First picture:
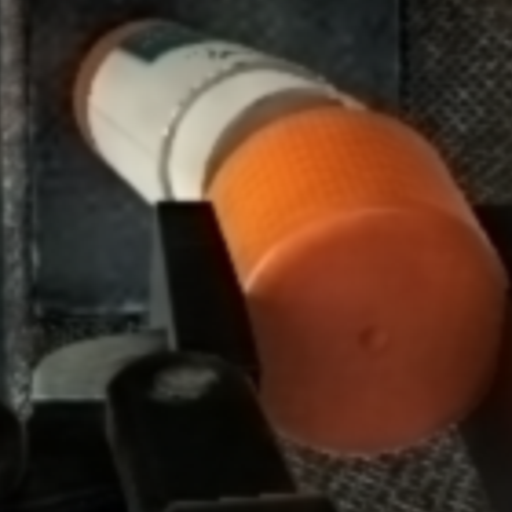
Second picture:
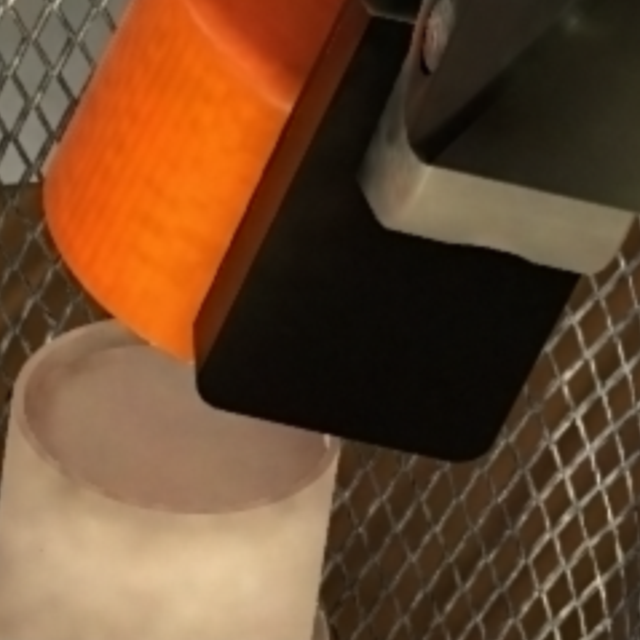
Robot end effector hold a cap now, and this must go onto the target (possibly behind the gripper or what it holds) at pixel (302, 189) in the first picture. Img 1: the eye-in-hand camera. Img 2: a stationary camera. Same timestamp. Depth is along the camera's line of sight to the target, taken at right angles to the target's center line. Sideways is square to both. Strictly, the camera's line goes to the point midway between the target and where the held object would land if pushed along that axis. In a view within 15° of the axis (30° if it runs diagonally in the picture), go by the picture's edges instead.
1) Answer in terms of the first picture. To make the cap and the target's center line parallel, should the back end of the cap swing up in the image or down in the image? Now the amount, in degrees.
Up, 16°
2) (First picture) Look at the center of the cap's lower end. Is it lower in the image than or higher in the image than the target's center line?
Lower
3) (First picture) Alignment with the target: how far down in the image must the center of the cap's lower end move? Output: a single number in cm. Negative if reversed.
-0.22
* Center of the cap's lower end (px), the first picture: (328, 227)
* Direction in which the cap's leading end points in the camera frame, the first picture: [-0.05, -0.44, 0.90]
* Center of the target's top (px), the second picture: (177, 412)
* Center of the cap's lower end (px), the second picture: (225, 250)
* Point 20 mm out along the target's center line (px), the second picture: (207, 185)
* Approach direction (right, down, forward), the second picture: [-0.13, 0.81, 0.57]
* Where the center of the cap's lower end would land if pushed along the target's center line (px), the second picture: (201, 426)
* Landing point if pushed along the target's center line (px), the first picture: (289, 203)
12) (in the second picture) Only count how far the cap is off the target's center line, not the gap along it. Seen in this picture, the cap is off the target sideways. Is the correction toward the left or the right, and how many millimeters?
Toward the left, 1.9 mm
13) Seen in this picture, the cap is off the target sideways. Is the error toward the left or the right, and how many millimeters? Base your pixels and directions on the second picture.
Toward the right, 1.9 mm
